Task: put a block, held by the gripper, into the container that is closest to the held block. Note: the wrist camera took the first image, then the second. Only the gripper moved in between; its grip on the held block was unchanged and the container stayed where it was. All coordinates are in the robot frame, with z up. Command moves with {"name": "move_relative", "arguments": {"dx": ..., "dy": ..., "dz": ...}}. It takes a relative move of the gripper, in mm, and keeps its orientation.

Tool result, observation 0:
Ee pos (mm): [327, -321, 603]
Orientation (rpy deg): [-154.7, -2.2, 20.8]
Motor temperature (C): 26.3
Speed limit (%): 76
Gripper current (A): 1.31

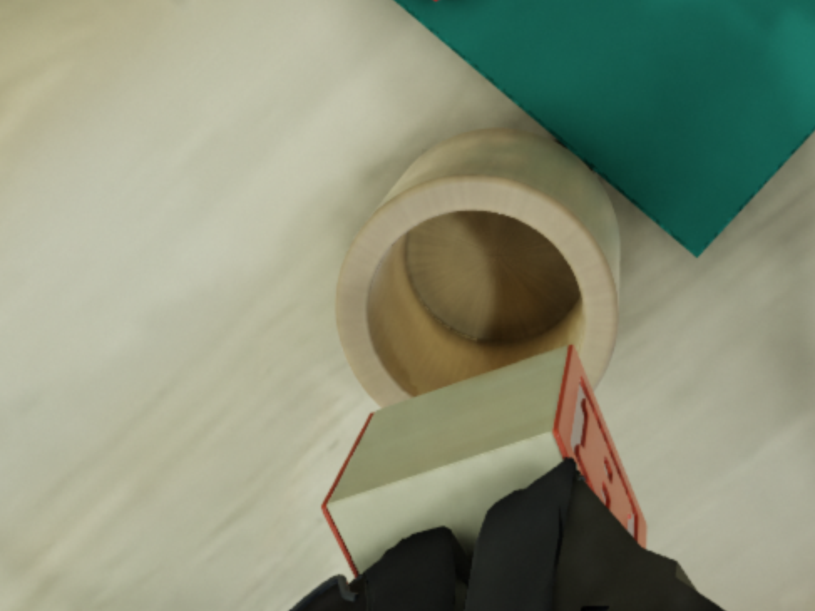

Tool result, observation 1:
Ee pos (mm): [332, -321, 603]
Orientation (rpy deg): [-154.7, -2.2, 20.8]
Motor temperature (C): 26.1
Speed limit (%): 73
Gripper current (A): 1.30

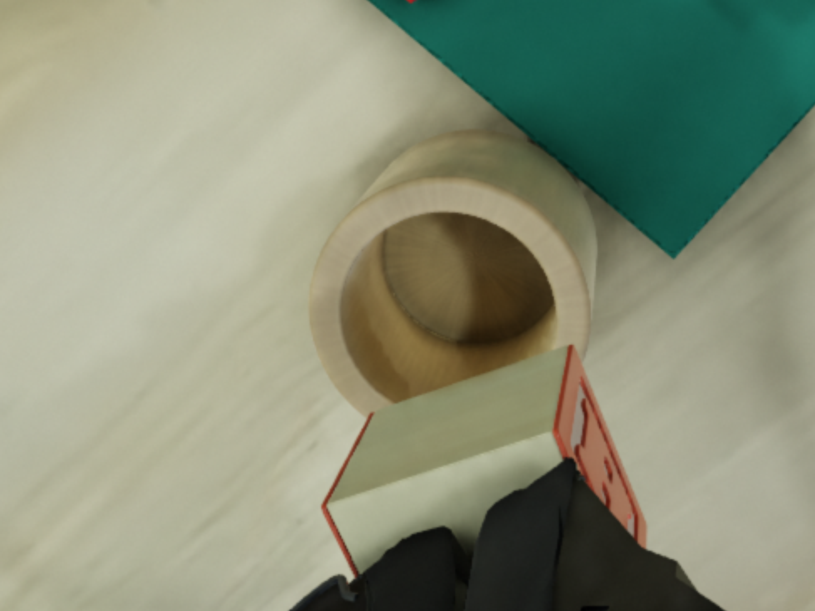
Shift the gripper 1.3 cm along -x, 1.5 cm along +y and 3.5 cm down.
{"name": "move_relative", "arguments": {"dx": -13, "dy": 15, "dz": -35}}

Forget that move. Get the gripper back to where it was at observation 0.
{"name": "move_relative", "arguments": {"dx": -5, "dy": 0, "dz": 0}}
